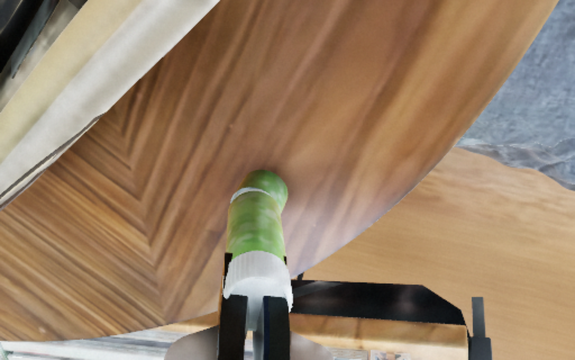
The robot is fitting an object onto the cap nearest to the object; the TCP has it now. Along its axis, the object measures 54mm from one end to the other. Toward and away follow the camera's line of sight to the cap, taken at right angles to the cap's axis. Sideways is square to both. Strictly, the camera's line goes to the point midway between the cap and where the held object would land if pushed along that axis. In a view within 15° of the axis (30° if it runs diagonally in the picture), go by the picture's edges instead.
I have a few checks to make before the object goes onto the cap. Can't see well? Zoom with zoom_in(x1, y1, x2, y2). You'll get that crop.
zoom_in(120, 130, 330, 340)
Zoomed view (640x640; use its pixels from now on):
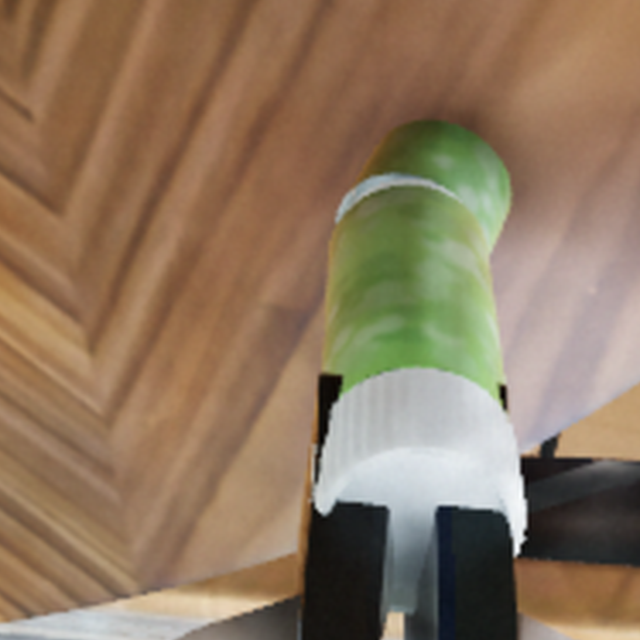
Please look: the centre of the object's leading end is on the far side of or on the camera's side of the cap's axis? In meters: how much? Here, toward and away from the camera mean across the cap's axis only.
Far side, 0.0007 m
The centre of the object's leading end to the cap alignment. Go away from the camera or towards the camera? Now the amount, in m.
Towards, 0.0007 m
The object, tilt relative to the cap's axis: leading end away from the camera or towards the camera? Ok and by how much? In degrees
Away, 13°
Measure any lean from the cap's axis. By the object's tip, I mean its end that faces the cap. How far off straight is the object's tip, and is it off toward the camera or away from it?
13°, away from the camera
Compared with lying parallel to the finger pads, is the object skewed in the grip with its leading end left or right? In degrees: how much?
Right, 1°
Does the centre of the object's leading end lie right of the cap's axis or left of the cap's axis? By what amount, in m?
Left, 0.0003 m
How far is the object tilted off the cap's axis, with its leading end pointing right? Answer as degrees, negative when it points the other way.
-13
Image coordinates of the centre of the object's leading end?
(407, 237)
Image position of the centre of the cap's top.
(421, 218)
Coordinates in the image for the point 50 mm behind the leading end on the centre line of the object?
(412, 505)
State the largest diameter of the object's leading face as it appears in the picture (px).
139 px
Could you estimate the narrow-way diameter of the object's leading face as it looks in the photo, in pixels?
123 px
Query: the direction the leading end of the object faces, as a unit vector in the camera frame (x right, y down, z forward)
[-0.06, -0.42, 0.90]
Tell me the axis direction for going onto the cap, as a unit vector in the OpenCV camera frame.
[0.24, -0.50, 0.83]
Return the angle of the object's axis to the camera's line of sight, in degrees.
28°
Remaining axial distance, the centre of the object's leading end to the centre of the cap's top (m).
0.0036 m
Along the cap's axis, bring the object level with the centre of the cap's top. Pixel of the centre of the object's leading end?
(416, 221)
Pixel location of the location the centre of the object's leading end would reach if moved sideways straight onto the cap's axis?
(412, 235)
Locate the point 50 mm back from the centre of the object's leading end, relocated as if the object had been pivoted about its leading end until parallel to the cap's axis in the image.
(248, 540)
